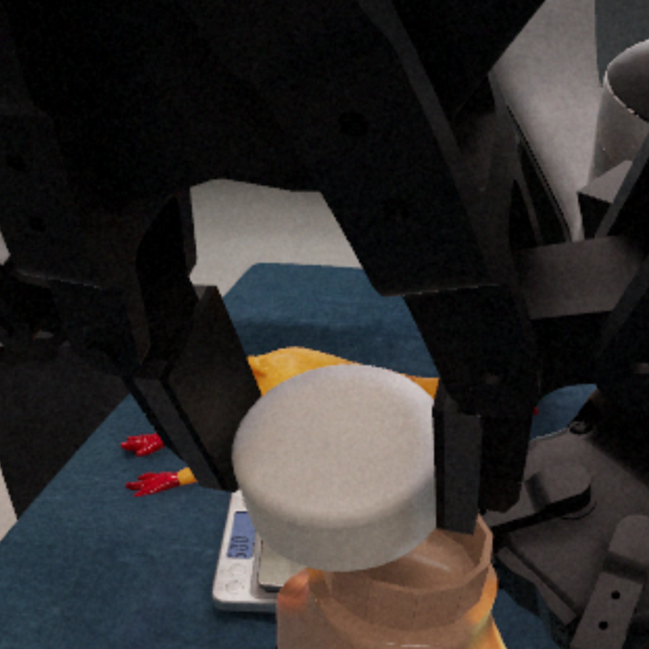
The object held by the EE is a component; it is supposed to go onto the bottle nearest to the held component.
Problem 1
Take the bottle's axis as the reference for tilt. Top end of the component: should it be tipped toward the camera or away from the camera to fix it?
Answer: away
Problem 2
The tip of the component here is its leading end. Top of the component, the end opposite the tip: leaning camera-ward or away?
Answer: Camera-ward
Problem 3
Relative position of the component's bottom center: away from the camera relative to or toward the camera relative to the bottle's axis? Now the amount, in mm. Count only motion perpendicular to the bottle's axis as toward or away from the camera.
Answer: 2.3 mm away
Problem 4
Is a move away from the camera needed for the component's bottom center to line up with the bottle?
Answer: No
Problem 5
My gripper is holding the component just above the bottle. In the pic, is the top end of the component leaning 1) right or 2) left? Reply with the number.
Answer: 2
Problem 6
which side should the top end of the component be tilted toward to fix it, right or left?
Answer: right
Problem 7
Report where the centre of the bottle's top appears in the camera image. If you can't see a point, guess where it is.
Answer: (408, 531)
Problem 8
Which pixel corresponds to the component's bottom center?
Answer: (346, 486)
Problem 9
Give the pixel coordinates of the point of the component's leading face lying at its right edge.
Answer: (449, 489)
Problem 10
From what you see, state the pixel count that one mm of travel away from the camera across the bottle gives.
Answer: 3.1
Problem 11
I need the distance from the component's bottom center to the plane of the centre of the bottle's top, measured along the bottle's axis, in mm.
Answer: 8.2
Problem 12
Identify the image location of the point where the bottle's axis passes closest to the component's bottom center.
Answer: (413, 499)
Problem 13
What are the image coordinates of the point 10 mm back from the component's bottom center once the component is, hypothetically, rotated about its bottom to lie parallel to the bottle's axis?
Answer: (348, 444)
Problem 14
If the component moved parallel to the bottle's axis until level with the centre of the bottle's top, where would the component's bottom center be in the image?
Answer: (344, 518)
